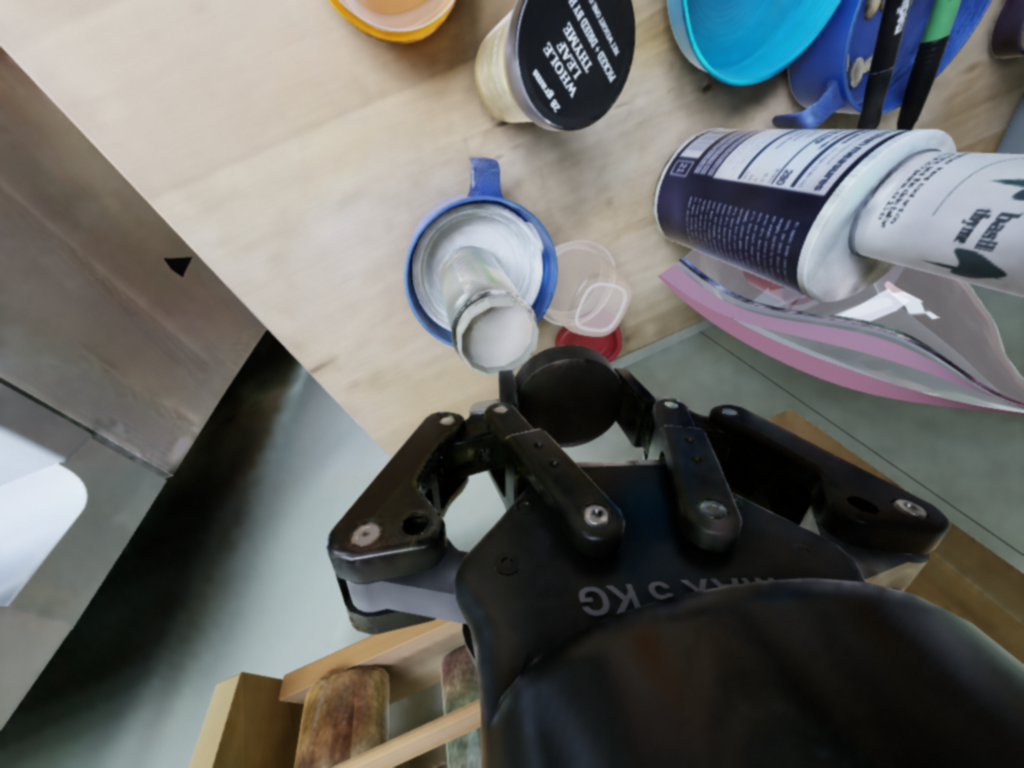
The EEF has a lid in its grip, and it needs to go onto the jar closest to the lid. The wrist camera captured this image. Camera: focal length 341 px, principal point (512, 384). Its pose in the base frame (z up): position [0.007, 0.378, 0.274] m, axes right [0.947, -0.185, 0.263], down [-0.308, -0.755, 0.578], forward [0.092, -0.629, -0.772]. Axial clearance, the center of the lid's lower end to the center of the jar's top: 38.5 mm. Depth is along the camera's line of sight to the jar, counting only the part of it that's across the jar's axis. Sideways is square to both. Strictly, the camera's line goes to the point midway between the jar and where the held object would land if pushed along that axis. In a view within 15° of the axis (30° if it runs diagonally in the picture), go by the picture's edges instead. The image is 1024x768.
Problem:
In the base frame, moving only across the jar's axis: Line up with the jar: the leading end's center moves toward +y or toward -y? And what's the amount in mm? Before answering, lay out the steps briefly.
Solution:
Move to the right ≈ -15.6 mm, along [0.97, 0.26, 0.00]
Move further from the camera ≈ -17.9 mm, along [0.26, -0.97, 0.00]
y: -15.6 × 0.26 + -17.9 × -0.97 = 13.3 mm
Answer: 13.3 mm +y
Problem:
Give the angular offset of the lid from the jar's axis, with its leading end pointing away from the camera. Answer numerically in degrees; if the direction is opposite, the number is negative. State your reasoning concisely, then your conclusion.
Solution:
If it were straight, the lid would be seen about 45° from end-on
It's seen about 37° from end-on
Its back end leans 45 - 37 = 8° nearer to the camera, so its leading end points further from the camera
Answer: 8
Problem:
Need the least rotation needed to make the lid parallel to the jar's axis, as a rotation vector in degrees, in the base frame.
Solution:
[6, 10, 0]
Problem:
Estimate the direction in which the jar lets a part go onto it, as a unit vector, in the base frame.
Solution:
[0.00, 0.00, -1.00]
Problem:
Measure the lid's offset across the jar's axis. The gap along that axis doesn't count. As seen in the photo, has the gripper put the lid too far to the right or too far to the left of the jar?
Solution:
It has put it too far to the right.
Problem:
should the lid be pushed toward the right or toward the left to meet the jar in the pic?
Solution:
toward the left
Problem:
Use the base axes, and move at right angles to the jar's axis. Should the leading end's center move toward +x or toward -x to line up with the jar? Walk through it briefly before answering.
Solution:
Move to the right ≈ -15.6 mm, along [0.97, 0.26, 0.00]
Move further from the camera ≈ -17.9 mm, along [0.26, -0.97, 0.00]
x: -15.6 × 0.97 + -17.9 × 0.26 = -19.8 mm
Answer: -x
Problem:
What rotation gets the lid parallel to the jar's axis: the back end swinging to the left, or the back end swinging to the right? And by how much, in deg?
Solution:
9° right
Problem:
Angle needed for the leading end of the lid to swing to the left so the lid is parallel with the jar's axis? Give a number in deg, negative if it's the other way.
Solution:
9
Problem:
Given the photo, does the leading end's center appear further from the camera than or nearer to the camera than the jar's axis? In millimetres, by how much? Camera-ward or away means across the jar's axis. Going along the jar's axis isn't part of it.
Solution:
17.9 mm further
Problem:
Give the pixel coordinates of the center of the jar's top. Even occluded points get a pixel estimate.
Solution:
(499, 341)
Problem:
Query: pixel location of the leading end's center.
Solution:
(563, 392)
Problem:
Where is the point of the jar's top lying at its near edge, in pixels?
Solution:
(479, 309)
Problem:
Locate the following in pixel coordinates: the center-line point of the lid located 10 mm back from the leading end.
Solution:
(568, 404)
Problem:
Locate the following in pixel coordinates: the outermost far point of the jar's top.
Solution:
(516, 369)
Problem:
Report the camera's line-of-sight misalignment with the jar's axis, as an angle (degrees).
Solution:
32
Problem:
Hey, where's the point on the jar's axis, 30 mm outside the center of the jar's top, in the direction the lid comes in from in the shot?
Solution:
(514, 373)
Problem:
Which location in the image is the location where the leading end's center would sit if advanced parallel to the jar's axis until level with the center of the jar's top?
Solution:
(537, 351)
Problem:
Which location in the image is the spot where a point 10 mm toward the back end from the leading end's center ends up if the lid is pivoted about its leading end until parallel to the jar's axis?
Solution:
(572, 405)
